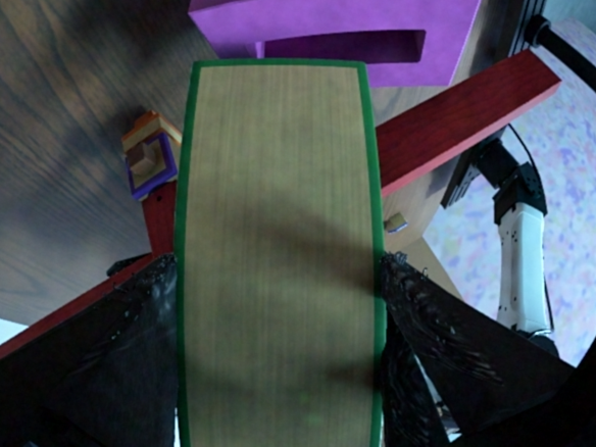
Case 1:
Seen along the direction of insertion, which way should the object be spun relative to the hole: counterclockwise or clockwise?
It should be spun counterclockwise.
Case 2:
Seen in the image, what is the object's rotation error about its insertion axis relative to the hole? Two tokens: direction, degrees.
clockwise 14
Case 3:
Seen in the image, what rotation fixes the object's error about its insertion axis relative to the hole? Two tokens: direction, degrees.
anticlockwise 14
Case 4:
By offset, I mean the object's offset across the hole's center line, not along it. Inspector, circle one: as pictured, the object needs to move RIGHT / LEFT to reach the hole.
Right
